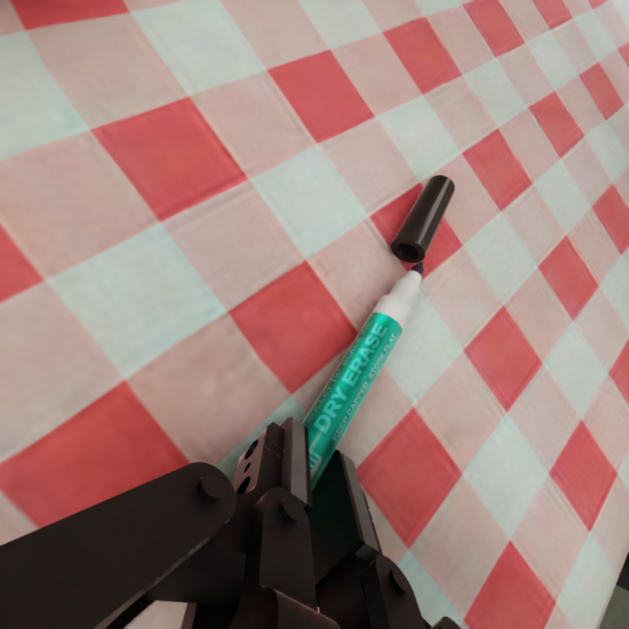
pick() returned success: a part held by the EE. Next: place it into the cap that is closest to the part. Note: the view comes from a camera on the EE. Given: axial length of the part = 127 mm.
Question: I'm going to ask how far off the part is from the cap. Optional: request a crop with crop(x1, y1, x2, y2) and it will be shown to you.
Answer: crop(350, 200, 460, 310)
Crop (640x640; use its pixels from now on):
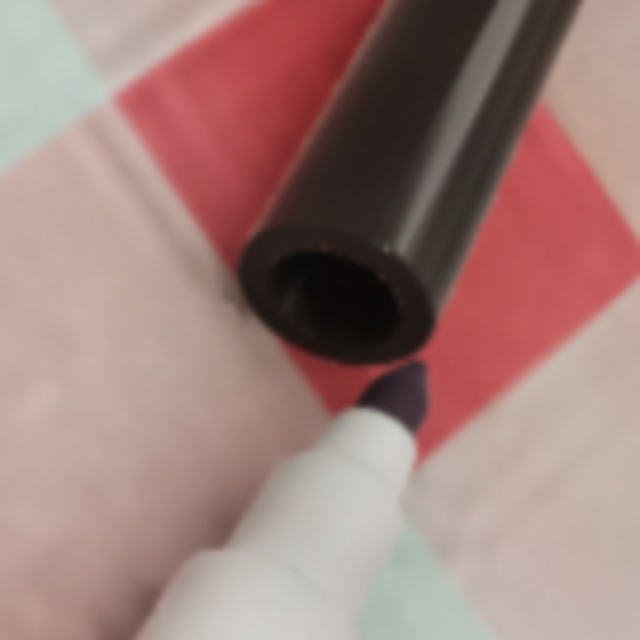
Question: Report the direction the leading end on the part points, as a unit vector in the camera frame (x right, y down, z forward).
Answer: [0.54, -0.76, 0.35]
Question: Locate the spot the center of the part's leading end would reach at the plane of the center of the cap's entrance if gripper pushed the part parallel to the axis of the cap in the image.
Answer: [423, 355]
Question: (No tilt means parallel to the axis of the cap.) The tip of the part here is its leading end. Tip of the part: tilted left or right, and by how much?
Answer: Right by 4°
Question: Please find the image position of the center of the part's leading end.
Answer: [419, 363]
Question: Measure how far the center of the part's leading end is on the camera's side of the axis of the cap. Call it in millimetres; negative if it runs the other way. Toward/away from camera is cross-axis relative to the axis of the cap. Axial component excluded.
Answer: -2
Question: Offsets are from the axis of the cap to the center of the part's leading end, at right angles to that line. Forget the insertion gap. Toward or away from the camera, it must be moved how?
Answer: Toward the camera
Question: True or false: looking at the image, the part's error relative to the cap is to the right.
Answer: True
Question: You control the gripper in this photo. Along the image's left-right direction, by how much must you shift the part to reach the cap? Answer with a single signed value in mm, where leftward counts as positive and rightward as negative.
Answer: +8 mm
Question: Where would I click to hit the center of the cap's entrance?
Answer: [332, 300]
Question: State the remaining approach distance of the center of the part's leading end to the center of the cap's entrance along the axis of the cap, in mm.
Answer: 1 mm
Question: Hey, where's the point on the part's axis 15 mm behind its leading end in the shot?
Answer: [336, 502]
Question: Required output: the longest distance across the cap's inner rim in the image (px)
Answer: 140
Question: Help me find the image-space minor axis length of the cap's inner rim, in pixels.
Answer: 86
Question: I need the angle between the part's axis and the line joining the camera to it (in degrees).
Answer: 52
